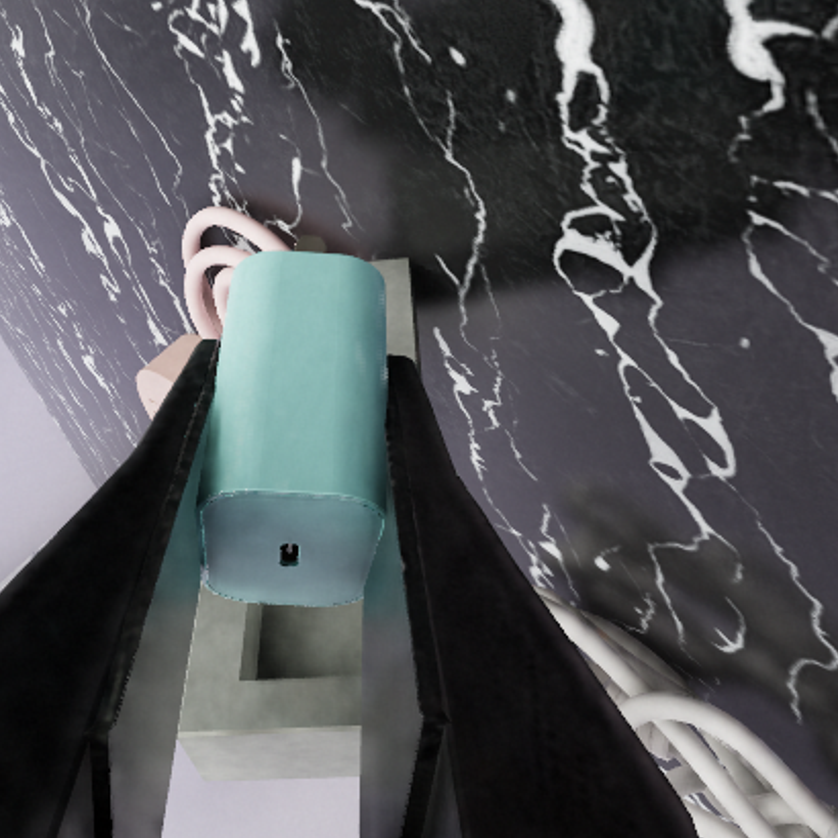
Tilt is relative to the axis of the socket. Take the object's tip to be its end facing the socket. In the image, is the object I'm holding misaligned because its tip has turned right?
No
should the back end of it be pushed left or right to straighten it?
left
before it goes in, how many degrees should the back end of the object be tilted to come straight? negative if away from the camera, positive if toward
-11°
